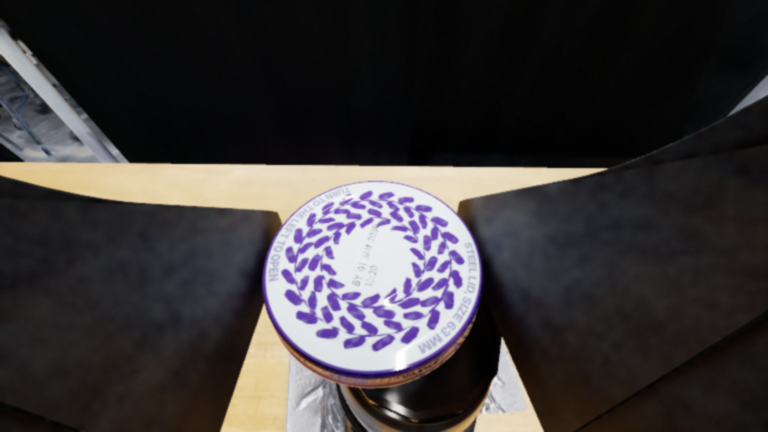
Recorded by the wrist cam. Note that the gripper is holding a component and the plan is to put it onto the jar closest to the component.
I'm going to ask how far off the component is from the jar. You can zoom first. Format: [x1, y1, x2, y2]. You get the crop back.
[150, 62, 520, 432]
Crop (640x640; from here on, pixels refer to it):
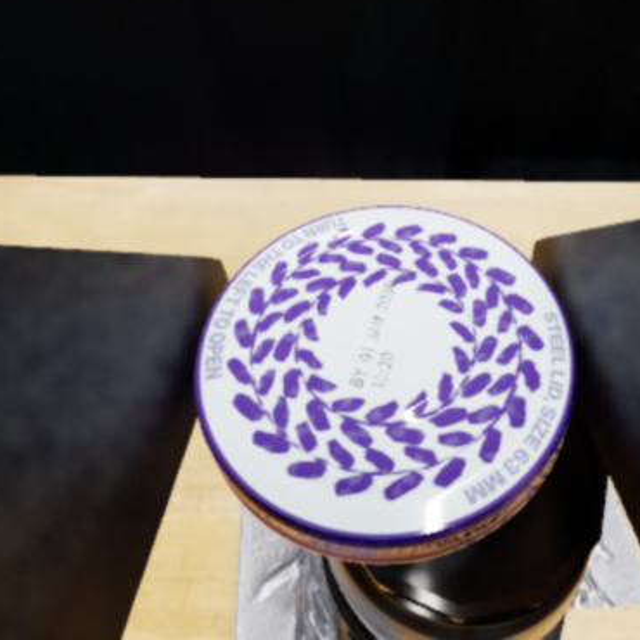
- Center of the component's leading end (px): (387, 360)
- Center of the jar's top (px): (463, 445)
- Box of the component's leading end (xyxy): [205, 230, 569, 563]
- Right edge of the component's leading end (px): (568, 374)
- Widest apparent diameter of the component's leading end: 366 px
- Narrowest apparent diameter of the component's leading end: 332 px
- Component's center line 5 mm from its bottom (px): (386, 346)
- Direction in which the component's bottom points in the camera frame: [0.01, 0.63, 0.77]
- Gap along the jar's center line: 0.0227 m
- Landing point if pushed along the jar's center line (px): (390, 409)
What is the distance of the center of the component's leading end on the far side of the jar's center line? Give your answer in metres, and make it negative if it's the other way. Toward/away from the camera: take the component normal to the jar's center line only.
0.0067
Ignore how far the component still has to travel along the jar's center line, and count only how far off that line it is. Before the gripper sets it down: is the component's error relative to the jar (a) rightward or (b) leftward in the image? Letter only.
b
